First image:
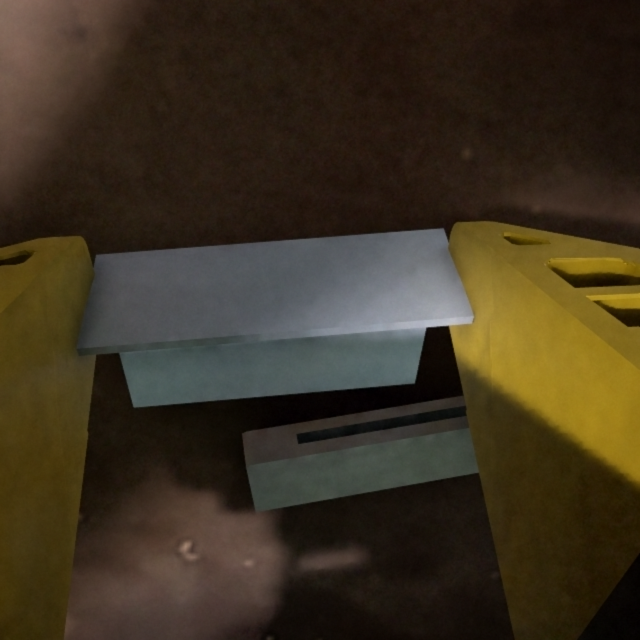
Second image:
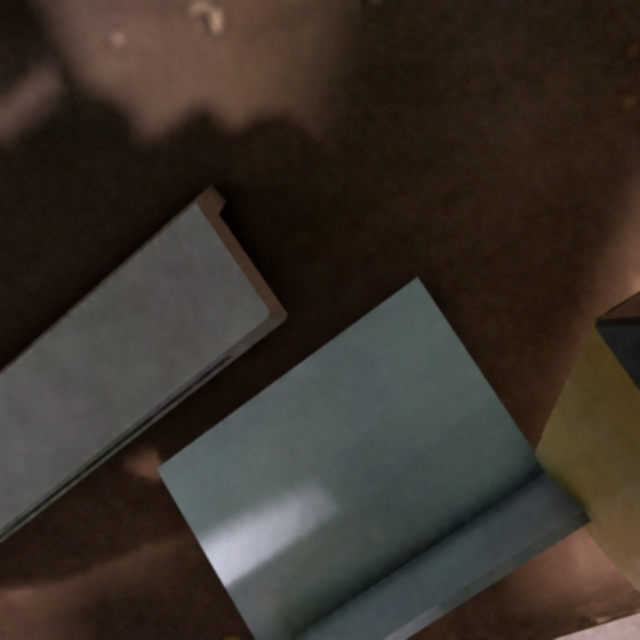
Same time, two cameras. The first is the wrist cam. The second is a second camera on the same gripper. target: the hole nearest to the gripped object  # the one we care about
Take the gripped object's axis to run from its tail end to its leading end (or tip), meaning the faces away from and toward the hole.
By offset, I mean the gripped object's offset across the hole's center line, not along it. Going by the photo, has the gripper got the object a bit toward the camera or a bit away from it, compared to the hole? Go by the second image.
A bit toward the camera, 8.5 mm.

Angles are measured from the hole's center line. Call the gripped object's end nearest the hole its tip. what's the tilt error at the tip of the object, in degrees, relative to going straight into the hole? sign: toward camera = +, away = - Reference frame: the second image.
+5°

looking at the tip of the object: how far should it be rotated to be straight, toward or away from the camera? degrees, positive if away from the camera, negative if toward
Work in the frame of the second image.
+5°

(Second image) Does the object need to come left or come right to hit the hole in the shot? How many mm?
Left, 31.3 mm

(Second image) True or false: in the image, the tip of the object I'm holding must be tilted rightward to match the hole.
True
